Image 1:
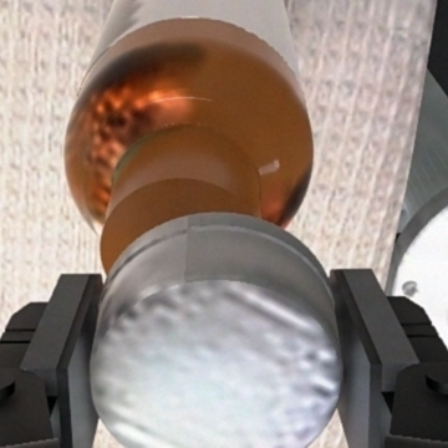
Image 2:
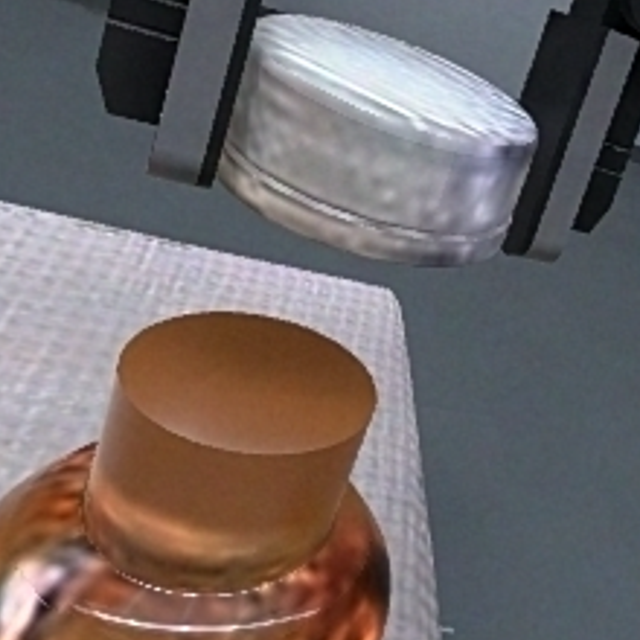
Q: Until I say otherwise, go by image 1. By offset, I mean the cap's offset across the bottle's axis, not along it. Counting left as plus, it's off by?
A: -6.5 mm
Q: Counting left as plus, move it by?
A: 6.5 mm
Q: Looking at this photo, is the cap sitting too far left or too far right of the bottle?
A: It's sitting too far right.
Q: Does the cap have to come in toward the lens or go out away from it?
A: out
